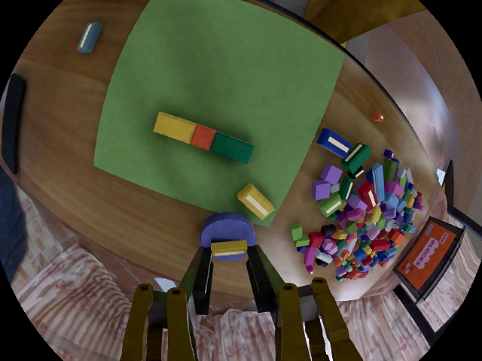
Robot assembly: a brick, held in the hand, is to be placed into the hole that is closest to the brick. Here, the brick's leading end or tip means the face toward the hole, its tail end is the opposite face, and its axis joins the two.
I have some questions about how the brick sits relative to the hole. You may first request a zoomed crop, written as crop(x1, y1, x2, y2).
crop(190, 200, 290, 300)
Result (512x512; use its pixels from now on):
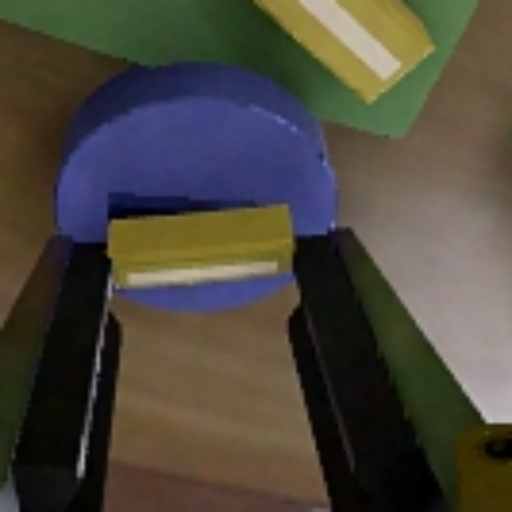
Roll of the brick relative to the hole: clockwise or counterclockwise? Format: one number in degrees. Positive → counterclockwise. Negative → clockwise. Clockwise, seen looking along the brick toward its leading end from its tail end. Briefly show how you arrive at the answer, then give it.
Across its leading end, its midline runs from (113, 236) to (289, 220)
Matched to the hole, that would run from (112, 222) to (288, 233)
So it's rolled about 12° counterclockwise
Final answer: 12
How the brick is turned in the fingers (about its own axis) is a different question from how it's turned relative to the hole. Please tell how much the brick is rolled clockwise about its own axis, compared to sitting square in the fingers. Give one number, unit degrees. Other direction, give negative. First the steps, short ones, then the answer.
Across its leading end, its midline runs from (113, 236) to (289, 220)
Square in the fingers, that would run from (112, 230) to (289, 226)
So it's rolled about 5° counterclockwise
Final answer: -5
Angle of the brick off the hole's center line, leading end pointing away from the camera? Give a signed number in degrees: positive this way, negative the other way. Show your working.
Leading end at (200, 229)
10 mm back along its center line: (202, 266)
If it were straight, that would be at (202, 266)
The difference has a component of 0.8 px toward the camera
At about 4.09 px/mm, that's 0.8 / 4.09 = 0.2 mm
Its tail end leans asin(0.2 / 10) = 1° that way, so its leading end points away from the camera
Final answer: 1
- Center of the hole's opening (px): (196, 217)
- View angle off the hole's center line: 41°
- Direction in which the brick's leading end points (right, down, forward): [-0.08, -0.33, 0.94]
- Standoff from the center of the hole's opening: 6.1 mm
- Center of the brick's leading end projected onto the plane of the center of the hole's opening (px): (199, 208)
